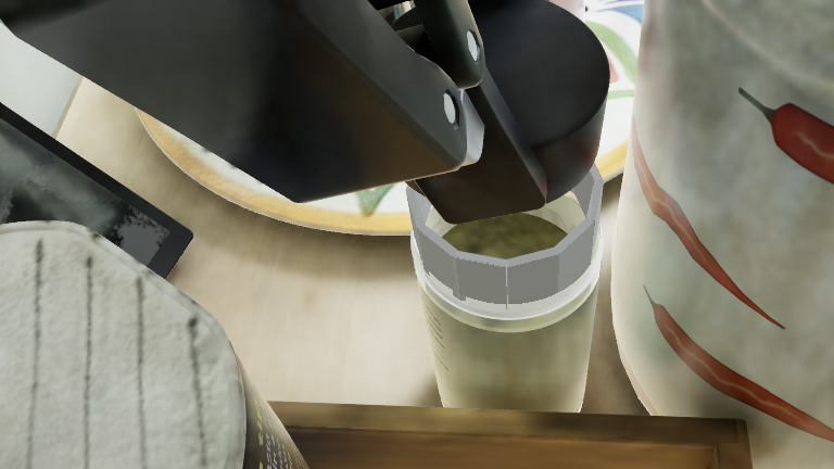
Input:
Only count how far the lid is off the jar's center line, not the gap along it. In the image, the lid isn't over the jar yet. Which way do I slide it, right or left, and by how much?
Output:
Right, 3 mm
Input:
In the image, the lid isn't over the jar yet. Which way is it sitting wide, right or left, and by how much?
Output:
Left, 3 mm
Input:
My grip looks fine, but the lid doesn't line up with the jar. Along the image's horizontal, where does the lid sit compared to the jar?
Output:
To the left of it.
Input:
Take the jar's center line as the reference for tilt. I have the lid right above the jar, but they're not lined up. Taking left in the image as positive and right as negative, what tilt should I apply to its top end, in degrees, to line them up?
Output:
4°
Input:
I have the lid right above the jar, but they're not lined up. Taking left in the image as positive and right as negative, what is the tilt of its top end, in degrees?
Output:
-4°
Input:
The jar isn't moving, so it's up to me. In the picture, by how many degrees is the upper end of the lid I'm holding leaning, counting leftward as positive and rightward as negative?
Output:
-4°
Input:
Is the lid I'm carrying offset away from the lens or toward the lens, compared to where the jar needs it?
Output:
It's offset away from the lens.
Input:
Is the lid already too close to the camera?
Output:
No
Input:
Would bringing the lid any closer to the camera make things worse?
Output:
No
